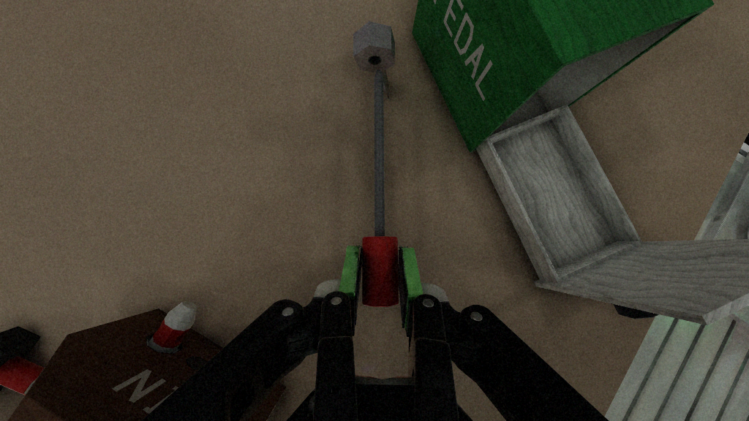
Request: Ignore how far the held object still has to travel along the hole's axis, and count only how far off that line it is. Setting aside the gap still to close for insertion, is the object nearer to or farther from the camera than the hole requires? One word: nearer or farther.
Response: farther
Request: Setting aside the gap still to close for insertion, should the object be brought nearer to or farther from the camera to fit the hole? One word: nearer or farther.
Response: nearer
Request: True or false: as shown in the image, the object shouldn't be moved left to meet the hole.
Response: False
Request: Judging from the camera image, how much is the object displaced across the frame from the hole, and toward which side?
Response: 2.4 mm toward the right
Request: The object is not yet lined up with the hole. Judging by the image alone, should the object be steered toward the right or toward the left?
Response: Toward the left
